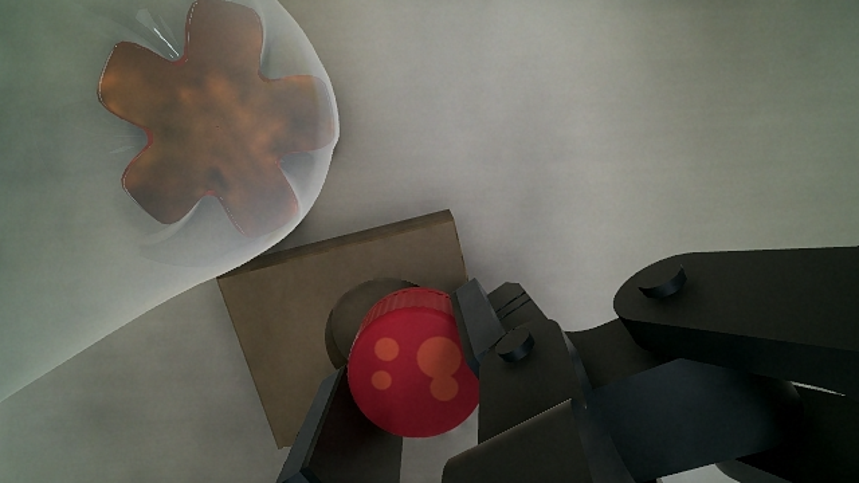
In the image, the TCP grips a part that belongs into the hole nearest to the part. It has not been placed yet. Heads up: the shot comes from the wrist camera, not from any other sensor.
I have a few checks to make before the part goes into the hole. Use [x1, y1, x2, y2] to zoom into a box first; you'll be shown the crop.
[260, 130, 550, 420]
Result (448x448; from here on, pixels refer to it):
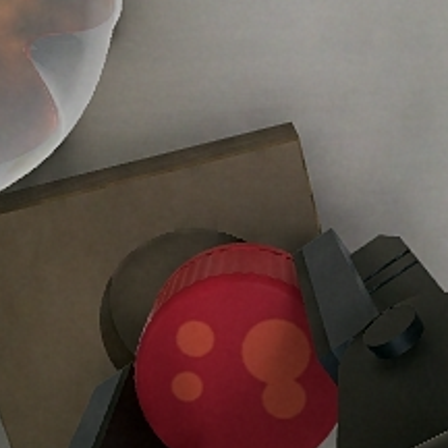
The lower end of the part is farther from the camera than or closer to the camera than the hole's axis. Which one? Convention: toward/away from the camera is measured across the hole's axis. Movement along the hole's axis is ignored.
Closer
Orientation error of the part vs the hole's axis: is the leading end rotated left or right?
Right
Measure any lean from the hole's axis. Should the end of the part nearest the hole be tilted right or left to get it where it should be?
left
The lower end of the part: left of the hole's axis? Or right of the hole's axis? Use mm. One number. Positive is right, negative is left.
7.9
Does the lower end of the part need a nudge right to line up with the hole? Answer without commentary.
No
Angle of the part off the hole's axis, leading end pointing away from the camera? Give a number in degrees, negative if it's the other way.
2.8
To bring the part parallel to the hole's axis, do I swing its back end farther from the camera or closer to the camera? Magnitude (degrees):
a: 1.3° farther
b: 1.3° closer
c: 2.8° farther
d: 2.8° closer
c
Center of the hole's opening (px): (197, 322)
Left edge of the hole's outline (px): (99, 316)
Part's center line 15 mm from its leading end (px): (240, 378)
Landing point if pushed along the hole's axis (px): (245, 310)
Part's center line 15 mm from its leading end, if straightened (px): (246, 384)
